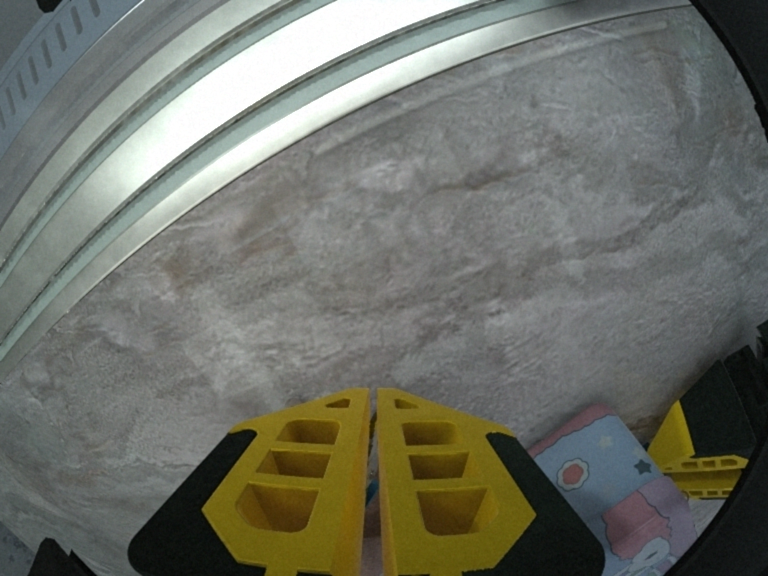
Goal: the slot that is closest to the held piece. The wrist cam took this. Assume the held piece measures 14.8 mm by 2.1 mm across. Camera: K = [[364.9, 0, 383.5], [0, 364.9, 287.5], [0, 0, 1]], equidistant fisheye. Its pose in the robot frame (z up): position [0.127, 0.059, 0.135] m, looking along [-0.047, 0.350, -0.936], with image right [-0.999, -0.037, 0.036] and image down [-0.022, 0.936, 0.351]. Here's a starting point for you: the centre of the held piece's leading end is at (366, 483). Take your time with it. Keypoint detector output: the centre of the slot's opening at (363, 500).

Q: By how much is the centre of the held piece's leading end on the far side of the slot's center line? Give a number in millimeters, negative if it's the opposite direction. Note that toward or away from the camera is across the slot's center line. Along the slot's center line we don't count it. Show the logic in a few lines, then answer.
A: Leading end at (366, 483), slot at (363, 500)
Gap along the axis ≈ 5.9 mm
Pushed straight in, it lands at (365, 493)
Its miss has a component of 6.8 px to the far side
Scale that way ≈ 2.28 px/mm
Offset = 6.8 / 2.28 = 3.0 mm
Final answer: 3.0

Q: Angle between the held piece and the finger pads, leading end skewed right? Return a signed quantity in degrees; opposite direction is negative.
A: -6

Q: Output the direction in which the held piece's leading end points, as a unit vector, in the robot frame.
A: [0.08, 1.00, -0.02]

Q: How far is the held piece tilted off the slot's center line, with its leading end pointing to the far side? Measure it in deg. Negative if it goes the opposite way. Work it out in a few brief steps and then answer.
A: Leading end at (366, 483)
30 mm back along its center line: (376, 417)
If it were straight, that would be at (377, 416)
The difference has a component of 1.6 px to the near side
At about 2.3 px/mm, that's 1.6 / 2.3 = 0.7 mm
Its rear end leans asin(0.7 / 30) = 1° that way, so its leading end points to the far side
Final answer: 1

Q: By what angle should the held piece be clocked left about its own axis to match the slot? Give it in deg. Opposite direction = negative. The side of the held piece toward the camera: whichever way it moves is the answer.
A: 0

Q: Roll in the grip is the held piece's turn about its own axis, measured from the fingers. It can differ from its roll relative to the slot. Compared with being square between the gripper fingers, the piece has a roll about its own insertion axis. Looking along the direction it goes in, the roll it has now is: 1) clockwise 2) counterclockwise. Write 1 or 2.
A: 1
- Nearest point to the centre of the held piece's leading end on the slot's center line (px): (365, 489)
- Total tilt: 2°
